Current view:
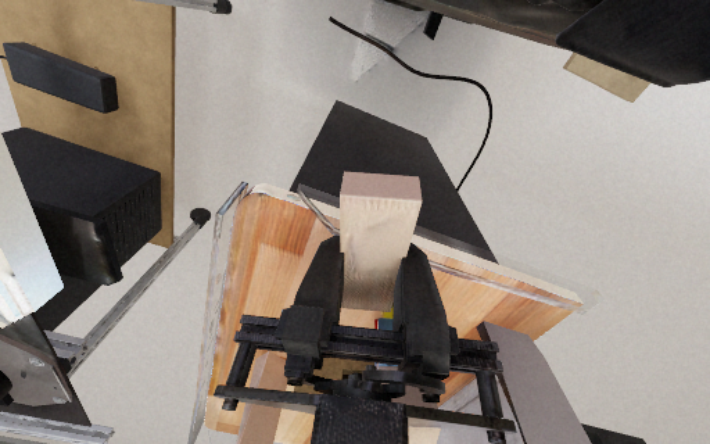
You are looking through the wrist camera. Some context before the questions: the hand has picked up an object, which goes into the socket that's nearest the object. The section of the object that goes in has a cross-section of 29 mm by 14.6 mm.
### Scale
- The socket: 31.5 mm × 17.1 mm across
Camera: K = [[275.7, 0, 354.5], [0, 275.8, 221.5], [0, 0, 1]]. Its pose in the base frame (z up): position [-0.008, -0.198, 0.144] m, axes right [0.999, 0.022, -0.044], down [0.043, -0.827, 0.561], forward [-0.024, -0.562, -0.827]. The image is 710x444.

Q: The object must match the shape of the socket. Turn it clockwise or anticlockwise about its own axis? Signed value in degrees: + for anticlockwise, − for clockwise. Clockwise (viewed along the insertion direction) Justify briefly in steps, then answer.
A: Across its leading end, its midline runs from x=342, y=297 to x=390, y=301
Matched to the socket, that would run from x=342, y=298 to x=390, y=301
So it's rolled about 1° clockwise
Answer: 1
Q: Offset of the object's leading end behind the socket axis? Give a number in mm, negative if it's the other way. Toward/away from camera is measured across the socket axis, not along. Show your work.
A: Leading end at x=366, y=299, socket at x=361, y=382
Gap along the axis ≈ 90.8 mm
Pushed straight in, it lands at x=361, y=353
Its miss has a component of 28.9 px away from the viewer
Scale that way ≈ 1.32 px/mm
Offset = 28.9 / 1.32 = 21.9 mm
Answer: 21.9
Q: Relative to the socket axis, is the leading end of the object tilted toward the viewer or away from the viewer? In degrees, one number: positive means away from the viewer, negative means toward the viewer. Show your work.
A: If it were straight, the object would be seen about 29° from end-on
It's seen about 27° from end-on
Its tail end leans 29 - 27 = 2° toward the viewer, so its leading end points away from the viewer
Answer: 2
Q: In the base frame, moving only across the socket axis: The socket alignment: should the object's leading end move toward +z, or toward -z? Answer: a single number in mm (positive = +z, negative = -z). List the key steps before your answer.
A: Move to the right ≈ 1.8 mm, along [1.00, -0.01, 0.07]
Move away from the viewer ≈ -21.9 mm, along [0.07, 0.20, -0.98]
z: 1.8 × 0.07 + -21.9 × -0.98 = 21.6 mm
Answer: 21.6
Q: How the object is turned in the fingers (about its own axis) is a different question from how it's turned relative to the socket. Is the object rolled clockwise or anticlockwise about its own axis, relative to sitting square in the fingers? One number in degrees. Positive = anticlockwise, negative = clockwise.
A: 1
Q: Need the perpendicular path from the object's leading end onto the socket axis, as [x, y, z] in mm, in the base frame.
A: [0.3, -4.3, 21.5]
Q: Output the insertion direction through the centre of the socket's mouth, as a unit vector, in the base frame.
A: [0.00, -0.98, -0.20]
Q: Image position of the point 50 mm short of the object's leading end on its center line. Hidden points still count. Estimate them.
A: x=372, y=250
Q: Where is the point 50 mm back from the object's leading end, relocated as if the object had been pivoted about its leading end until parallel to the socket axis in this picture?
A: x=370, y=247
